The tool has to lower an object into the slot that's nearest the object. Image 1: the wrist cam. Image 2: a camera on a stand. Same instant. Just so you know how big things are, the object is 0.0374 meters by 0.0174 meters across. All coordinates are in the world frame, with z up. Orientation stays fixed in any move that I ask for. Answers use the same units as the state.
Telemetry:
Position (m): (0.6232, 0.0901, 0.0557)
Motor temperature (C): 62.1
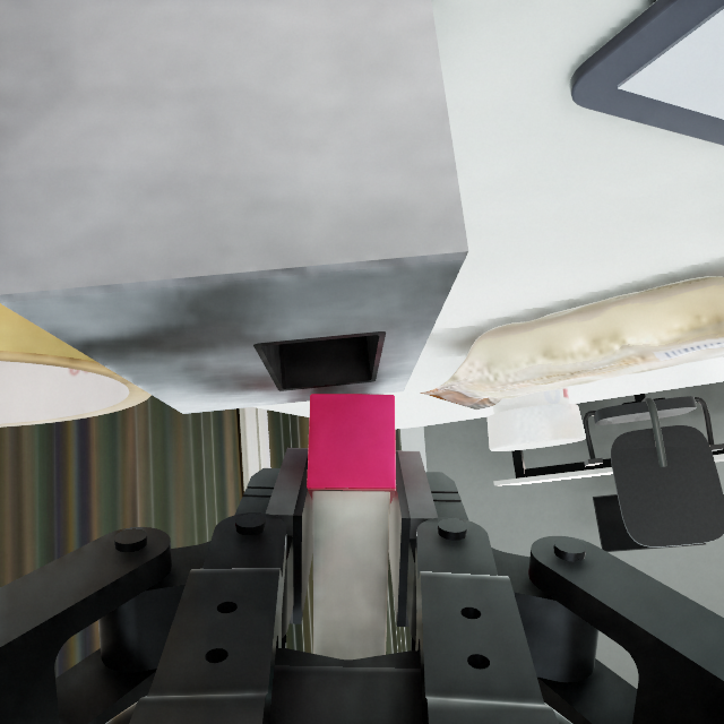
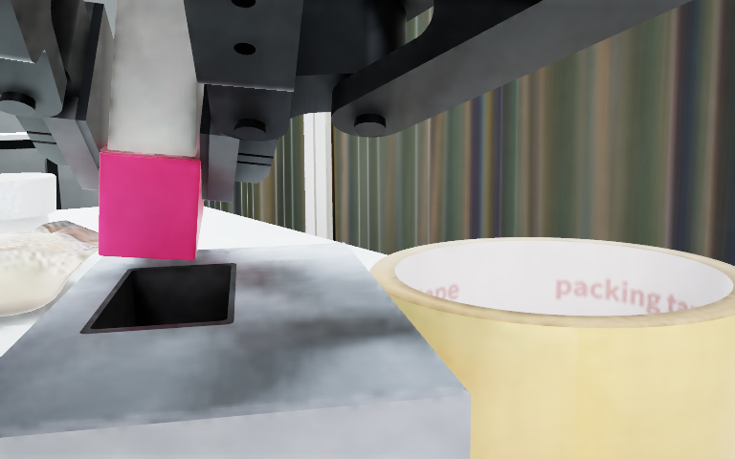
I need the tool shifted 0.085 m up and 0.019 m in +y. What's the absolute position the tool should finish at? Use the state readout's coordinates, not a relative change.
(0.6232, 0.1091, 0.1407)
